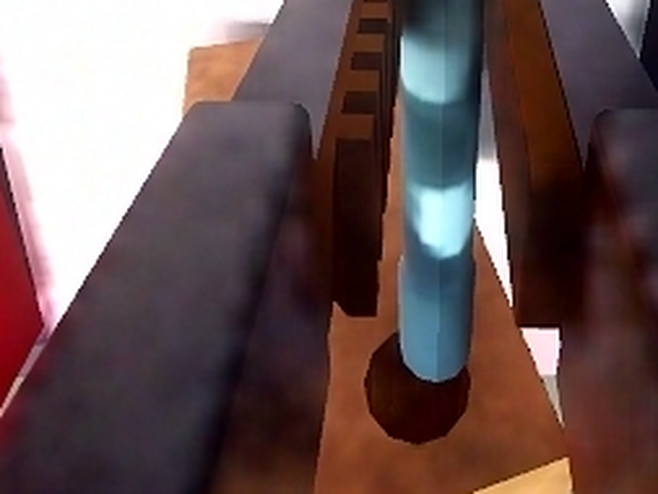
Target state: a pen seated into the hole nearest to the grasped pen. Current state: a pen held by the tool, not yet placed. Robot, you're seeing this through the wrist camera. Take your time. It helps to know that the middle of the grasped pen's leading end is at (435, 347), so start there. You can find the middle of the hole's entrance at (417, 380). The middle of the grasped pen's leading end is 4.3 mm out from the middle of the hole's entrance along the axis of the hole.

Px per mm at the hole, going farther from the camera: 7.1
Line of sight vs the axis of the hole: 30.8°
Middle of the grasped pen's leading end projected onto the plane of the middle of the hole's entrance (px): (434, 365)
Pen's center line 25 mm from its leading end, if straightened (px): (441, 228)

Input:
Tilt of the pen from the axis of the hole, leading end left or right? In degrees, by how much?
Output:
1.0° right

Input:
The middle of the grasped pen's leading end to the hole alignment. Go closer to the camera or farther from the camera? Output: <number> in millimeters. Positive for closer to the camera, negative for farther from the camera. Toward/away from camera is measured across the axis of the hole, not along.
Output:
2

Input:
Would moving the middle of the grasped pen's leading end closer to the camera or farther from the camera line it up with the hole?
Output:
Closer

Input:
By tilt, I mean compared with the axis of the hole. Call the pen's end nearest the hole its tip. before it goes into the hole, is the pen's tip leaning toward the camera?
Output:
no

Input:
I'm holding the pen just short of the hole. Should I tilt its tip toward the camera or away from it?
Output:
Toward the camera.
